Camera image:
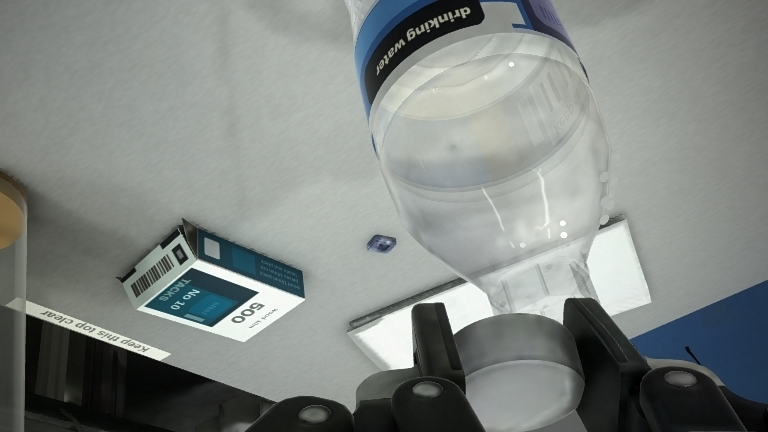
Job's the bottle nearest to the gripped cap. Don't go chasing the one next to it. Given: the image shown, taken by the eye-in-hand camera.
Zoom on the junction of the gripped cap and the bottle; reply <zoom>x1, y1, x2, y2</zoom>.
<zoom>270, 42, 660, 432</zoom>
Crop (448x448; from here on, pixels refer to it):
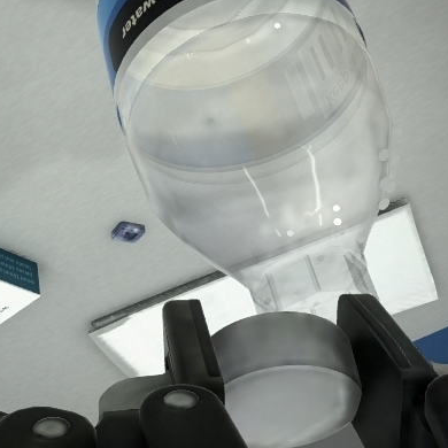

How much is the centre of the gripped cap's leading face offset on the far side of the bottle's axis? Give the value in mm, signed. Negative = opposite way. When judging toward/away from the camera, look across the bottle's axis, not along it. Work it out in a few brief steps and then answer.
Leading end at (271, 356), bottle at (321, 317)
Gap along the axis ≈ 9.1 mm
Pushed straight on, it lands at (259, 314)
Its miss has a component of 20.2 px toward the camera
Scale that way ≈ 2.26 px/mm
Offset = 20.2 / 2.26 = 8.9 mm
Final answer: -8.9

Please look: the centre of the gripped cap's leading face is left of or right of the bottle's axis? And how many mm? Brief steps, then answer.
Leading end at (271, 356), bottle at (321, 317)
Gap along the axis ≈ 9.1 mm
Pushed straight on, it lands at (259, 314)
Its miss has a component of 58.0 px left
Scale that way ≈ 5.06 px/mm
Offset = 58.0 / 5.06 = 11.5 mm
Final answer: Left, 11.5 mm

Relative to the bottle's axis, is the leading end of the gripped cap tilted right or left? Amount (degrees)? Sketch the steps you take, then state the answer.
Leading end at (271, 356)
10 mm back along its center line: (280, 402)
If it were straight, that would be at (286, 404)
The difference has a component of 4.5 px left
At about 5.5 px/mm, that's 4.5 / 5.5 = 0.8 mm
Its back end leans asin(0.8 / 10) = 5° that way, so its leading end points right
Final answer: Right, 5 deg

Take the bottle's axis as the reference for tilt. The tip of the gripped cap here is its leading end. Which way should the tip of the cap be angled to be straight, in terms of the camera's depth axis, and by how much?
Toward the camera, 9°

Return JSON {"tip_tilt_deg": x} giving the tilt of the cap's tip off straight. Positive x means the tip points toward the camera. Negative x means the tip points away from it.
{"tip_tilt_deg": -9}

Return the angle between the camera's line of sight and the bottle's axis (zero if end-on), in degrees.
64 deg

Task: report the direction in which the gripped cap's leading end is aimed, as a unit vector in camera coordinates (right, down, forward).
[-0.05, -0.71, 0.70]
